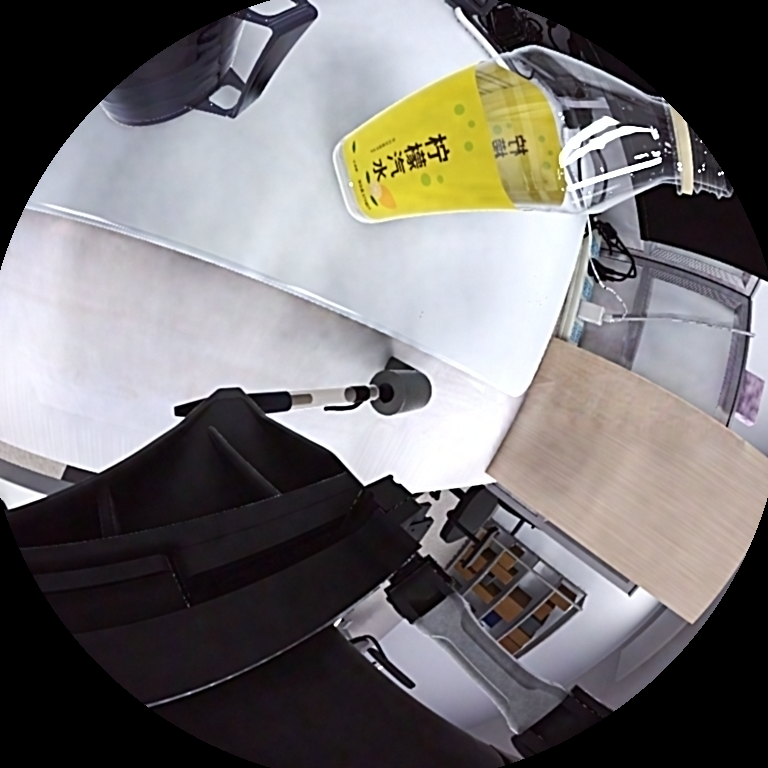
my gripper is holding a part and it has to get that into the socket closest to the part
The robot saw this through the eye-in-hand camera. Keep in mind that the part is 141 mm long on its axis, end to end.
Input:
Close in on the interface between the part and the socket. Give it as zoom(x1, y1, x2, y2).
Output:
zoom(310, 330, 410, 430)
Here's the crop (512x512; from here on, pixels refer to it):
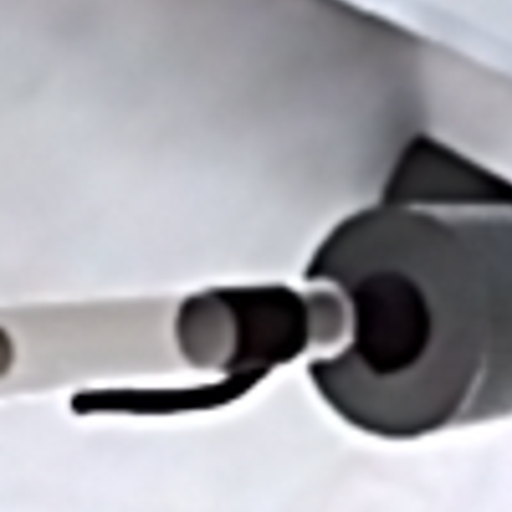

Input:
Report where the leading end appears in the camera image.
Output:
[369, 314]

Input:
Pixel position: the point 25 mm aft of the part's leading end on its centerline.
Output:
[252, 325]

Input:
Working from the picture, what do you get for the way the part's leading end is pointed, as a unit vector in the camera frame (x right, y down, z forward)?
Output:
[0.60, -0.04, 0.80]

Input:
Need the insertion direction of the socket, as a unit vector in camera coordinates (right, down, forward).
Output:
[0.59, -0.03, 0.81]

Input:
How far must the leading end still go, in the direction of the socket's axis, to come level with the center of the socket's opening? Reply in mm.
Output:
0.5 mm

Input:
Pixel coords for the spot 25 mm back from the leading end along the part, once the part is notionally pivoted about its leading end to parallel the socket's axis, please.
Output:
[255, 324]

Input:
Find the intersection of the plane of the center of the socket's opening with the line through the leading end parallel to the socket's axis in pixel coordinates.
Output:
[371, 314]

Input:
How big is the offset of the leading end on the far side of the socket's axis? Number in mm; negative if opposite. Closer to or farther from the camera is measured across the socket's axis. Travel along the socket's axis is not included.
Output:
+2.6

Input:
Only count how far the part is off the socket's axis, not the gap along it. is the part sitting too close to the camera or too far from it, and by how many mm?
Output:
too far from the camera, 2.6 mm

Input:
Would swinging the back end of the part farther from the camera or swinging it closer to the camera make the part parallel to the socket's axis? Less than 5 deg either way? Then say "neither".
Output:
neither

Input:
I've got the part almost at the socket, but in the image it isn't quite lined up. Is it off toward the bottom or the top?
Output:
top

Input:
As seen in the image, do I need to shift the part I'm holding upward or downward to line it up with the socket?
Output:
downward
